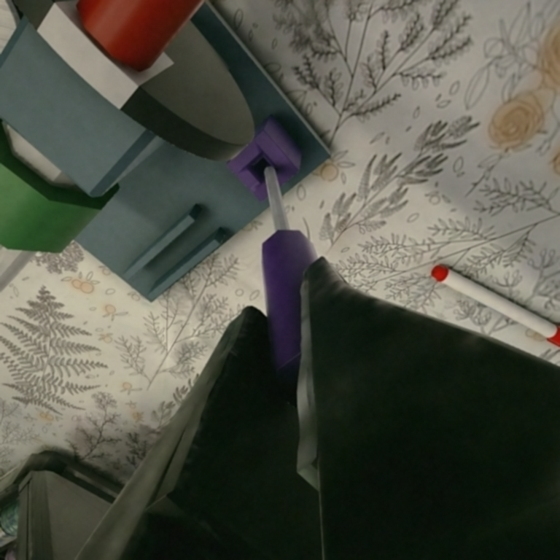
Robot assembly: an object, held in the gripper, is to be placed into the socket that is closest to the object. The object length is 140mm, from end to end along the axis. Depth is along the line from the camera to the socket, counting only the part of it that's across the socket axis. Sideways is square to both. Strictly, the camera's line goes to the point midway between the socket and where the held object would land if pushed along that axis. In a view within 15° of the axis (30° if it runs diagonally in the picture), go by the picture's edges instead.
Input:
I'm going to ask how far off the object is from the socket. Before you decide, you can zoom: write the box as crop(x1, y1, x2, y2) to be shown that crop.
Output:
crop(220, 130, 320, 230)
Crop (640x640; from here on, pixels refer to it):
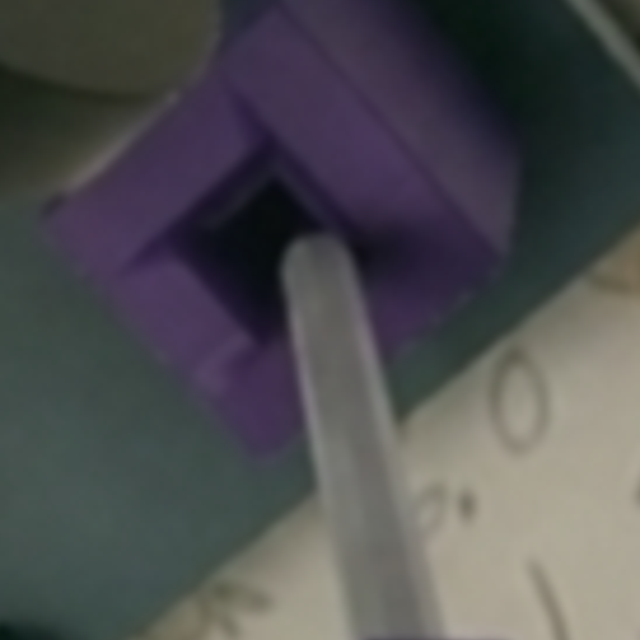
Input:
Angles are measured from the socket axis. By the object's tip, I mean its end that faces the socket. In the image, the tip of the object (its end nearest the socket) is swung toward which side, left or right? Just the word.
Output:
left
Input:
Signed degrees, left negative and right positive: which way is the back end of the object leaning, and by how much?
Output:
+9°
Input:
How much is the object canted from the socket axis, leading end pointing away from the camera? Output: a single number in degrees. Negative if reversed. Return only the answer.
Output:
5
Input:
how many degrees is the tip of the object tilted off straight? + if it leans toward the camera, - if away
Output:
-5°
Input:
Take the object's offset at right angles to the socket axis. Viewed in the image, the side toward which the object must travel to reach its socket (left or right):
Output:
Left
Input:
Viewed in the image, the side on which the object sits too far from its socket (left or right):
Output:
Right
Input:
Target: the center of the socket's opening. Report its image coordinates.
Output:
(270, 244)
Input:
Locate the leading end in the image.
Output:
(316, 259)
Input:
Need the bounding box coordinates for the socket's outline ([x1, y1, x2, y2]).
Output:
[168, 141, 372, 343]
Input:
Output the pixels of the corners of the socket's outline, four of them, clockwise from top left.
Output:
(168, 236), (273, 141), (372, 253), (267, 343)
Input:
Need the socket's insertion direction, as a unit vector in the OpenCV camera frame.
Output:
[0.09, -0.55, 0.83]
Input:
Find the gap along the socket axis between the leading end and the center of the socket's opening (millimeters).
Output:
1.8 mm
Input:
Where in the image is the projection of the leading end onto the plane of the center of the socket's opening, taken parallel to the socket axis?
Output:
(318, 251)
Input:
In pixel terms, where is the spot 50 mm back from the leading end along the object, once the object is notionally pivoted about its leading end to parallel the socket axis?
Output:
(225, 530)
